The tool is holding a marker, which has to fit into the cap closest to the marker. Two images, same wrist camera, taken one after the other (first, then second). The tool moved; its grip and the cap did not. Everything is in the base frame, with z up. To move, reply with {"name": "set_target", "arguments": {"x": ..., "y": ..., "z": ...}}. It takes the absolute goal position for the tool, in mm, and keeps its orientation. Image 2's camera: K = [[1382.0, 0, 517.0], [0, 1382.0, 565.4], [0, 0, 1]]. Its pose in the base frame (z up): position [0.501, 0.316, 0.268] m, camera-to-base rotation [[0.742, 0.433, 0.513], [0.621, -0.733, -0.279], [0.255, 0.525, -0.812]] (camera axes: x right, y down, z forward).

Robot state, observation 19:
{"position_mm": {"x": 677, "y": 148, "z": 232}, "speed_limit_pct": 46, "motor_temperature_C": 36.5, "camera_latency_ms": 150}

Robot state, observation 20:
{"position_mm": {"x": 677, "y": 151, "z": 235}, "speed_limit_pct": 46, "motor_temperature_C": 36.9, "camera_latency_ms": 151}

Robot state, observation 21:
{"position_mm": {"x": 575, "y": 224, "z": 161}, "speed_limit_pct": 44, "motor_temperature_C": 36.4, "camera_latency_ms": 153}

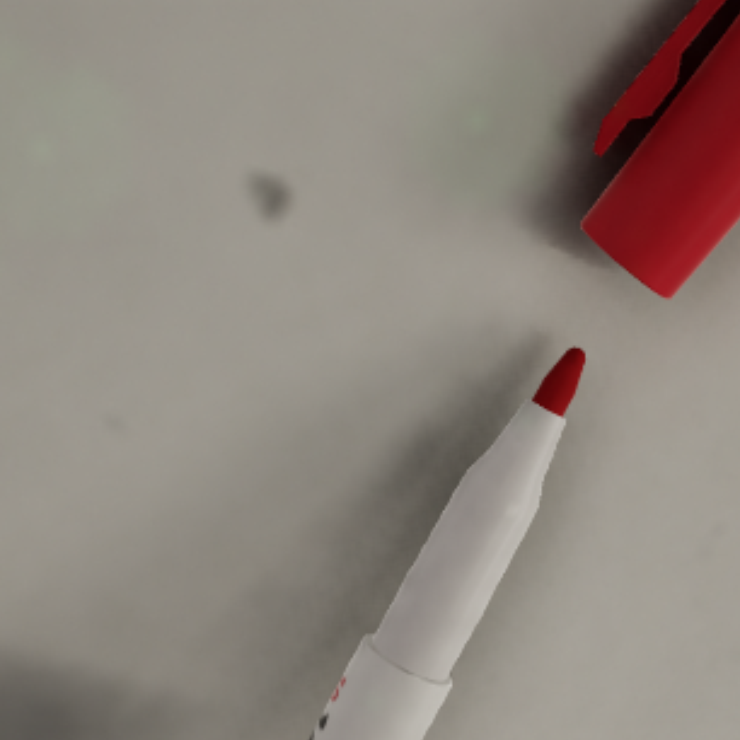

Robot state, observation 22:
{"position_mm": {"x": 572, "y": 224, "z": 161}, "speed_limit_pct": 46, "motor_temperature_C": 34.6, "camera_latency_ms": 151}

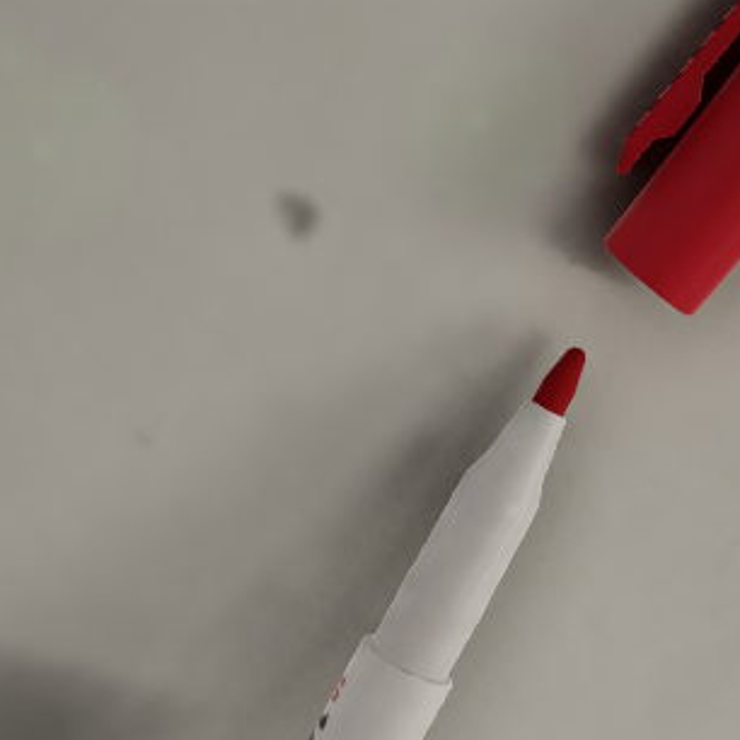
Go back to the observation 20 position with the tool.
{"name": "set_target", "arguments": {"x": 677, "y": 151, "z": 235}}
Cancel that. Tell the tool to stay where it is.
{"name": "set_target", "arguments": {"x": 572, "y": 224, "z": 161}}
